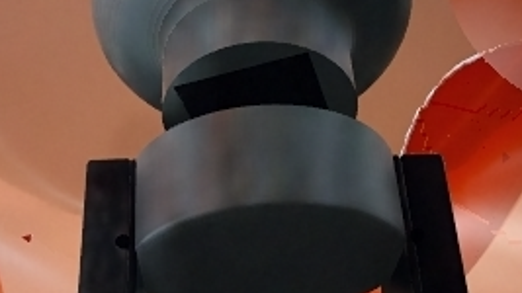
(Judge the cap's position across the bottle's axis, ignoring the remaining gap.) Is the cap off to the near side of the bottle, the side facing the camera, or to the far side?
far
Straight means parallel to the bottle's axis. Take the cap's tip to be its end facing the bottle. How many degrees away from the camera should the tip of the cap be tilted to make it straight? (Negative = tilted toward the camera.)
9°
